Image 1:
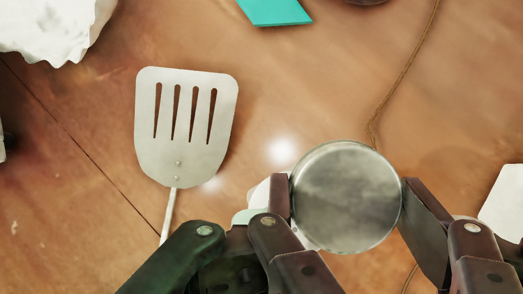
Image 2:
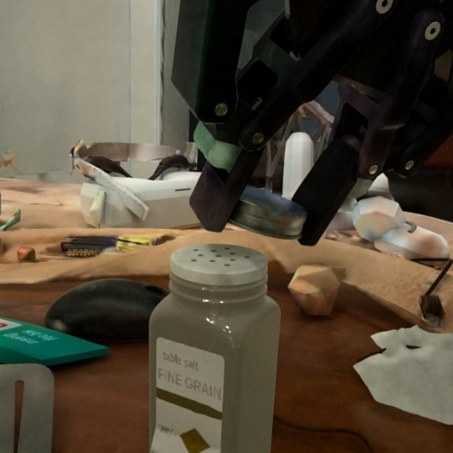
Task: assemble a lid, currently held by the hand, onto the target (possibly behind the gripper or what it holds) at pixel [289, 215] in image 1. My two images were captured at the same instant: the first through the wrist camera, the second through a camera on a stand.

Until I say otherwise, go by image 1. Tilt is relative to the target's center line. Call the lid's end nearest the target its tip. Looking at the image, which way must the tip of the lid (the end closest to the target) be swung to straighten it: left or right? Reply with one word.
right
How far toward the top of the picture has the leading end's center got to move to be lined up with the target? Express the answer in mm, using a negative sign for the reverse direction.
-10
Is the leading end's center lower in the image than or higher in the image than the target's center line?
Higher
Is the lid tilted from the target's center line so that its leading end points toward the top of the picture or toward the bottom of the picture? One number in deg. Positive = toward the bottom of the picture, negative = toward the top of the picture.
-8
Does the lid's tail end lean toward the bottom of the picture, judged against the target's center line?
Yes
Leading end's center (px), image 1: x=341, y=194
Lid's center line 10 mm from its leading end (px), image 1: x=346, y=199
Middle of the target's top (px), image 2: x=219, y=256
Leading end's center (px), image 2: x=252, y=220
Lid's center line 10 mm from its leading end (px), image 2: x=259, y=199
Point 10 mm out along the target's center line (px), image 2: x=220, y=232
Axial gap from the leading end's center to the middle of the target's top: 10 mm
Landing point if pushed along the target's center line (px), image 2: x=251, y=243
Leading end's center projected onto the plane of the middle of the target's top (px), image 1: x=342, y=193
